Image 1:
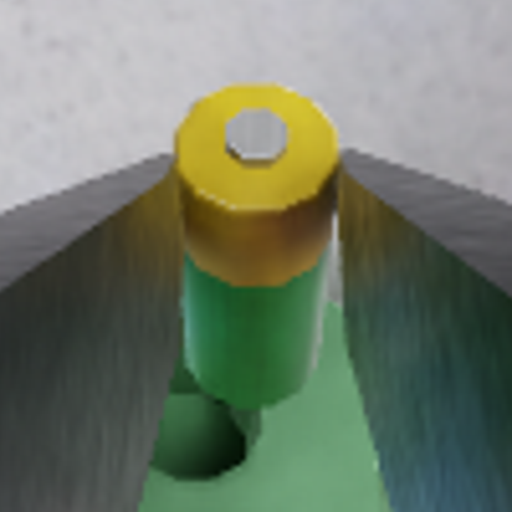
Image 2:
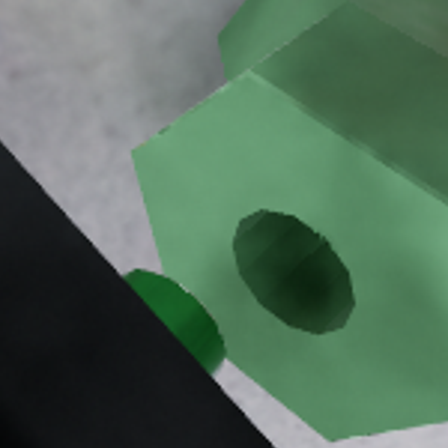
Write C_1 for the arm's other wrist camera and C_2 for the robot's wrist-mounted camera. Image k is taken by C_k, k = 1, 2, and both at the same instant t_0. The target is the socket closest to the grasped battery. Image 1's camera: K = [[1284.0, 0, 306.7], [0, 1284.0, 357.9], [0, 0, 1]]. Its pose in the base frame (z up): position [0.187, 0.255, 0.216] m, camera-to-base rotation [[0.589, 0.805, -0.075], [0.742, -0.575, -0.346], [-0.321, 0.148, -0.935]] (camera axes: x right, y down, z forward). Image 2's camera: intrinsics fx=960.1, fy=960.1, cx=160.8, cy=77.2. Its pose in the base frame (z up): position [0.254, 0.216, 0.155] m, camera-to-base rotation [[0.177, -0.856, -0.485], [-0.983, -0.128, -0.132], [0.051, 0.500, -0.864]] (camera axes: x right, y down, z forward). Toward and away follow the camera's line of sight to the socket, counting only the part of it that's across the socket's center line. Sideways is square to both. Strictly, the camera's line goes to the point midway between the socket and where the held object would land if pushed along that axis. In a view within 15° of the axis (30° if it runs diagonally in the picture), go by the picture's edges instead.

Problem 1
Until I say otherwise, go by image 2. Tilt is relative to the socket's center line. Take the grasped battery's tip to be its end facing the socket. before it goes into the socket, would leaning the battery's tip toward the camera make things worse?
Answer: yes

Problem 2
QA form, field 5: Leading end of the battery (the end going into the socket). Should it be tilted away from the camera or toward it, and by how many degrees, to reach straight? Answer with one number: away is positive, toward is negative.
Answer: 6°

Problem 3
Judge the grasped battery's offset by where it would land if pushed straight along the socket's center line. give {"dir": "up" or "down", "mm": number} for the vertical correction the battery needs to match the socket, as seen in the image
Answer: {"dir": "down", "mm": 6.2}

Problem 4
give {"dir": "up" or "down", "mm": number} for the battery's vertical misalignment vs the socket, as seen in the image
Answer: {"dir": "up", "mm": 6.2}

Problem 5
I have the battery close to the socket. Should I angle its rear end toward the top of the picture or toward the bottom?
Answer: Top

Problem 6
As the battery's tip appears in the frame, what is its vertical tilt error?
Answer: Tip tilted up
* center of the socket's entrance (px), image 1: (192, 413)
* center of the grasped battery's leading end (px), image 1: (252, 353)
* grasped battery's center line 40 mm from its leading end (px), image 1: (255, 169)
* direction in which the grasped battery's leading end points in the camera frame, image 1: [-0.05, 0.45, 0.89]
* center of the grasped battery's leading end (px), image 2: (176, 315)
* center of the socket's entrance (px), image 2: (291, 273)
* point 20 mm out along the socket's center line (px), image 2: (202, 360)
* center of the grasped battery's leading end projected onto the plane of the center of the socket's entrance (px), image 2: (259, 239)
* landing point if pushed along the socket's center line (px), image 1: (235, 404)
